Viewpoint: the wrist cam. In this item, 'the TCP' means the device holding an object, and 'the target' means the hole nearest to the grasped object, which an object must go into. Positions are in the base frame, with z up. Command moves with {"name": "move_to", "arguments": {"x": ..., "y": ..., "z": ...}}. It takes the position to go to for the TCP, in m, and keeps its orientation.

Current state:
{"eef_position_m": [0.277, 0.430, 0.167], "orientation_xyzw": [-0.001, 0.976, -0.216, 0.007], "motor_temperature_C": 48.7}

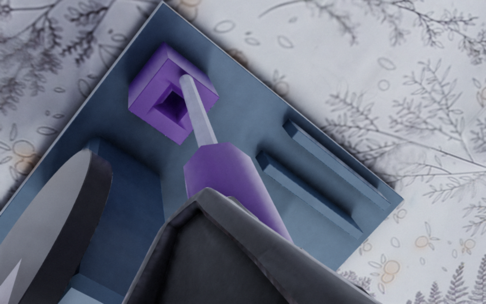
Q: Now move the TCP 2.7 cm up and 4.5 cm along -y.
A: {"name": "move_to", "arguments": {"x": 0.277, "y": 0.385, "z": 0.194}}
